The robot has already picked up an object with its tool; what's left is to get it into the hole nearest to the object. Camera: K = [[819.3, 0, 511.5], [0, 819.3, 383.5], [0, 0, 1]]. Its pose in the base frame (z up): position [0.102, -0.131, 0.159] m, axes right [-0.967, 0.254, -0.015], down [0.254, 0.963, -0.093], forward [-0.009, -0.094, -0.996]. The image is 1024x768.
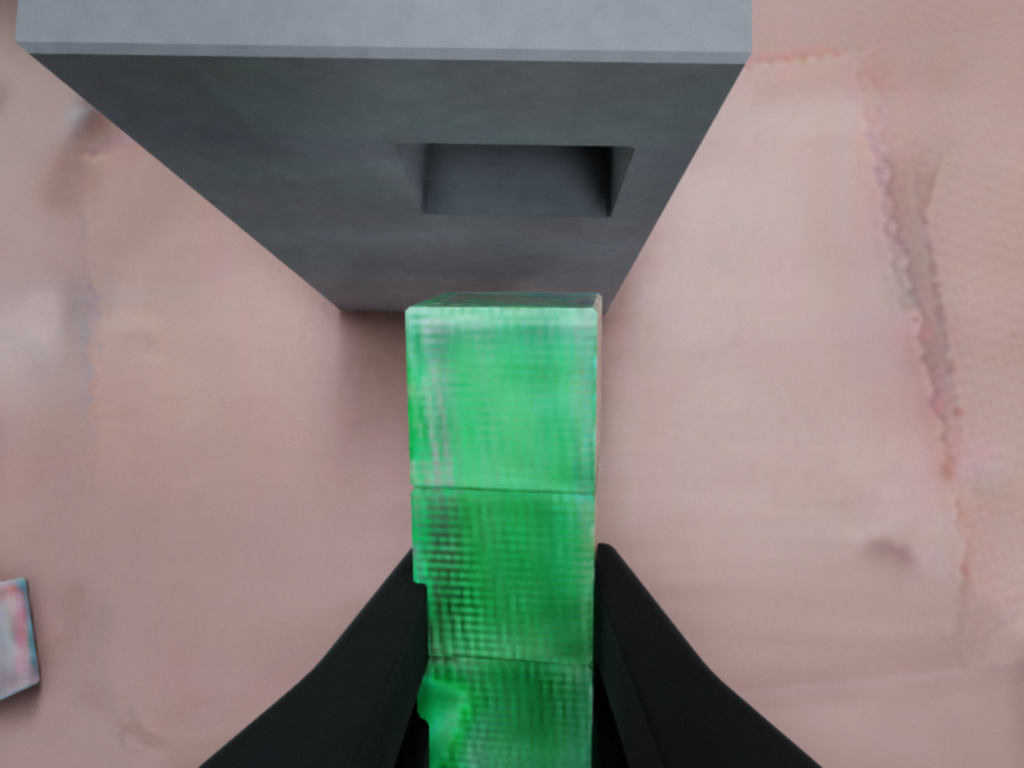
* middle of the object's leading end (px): (511, 299)
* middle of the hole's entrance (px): (515, 184)
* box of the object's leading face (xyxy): [403, 291, 602, 308]
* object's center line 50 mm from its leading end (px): (514, 693)
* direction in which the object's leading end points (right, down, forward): [-0.01, -0.98, -0.19]
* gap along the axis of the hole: 10 mm
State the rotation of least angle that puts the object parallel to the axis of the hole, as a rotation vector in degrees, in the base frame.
[16, -5, -1]
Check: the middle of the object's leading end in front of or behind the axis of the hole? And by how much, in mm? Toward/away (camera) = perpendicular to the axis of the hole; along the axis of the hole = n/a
behind, 10 mm
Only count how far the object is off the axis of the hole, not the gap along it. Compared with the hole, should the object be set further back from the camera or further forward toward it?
Further forward
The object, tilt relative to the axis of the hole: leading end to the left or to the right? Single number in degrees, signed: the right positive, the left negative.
-2
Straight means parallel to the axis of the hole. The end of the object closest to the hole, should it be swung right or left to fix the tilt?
It should be swung right.
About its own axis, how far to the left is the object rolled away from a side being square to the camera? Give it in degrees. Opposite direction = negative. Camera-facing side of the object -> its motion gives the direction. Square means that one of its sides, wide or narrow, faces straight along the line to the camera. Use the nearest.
8
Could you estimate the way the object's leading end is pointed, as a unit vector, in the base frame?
[-0.24, -0.93, 0.28]
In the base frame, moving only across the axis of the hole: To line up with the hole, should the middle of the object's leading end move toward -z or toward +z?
+z
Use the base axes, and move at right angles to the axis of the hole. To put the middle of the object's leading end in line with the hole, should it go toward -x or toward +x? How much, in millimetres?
0 mm
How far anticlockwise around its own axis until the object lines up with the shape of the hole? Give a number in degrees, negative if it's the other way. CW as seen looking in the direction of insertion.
-7
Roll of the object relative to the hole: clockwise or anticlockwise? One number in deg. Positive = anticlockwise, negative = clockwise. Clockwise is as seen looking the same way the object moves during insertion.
7
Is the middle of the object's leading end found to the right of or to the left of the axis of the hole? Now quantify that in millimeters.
0 mm
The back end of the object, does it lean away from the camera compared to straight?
Yes
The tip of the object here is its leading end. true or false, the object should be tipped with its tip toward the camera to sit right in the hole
false
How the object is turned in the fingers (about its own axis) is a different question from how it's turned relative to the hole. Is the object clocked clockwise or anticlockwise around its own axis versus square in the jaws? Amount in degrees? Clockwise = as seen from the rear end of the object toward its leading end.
anticlockwise, 7°
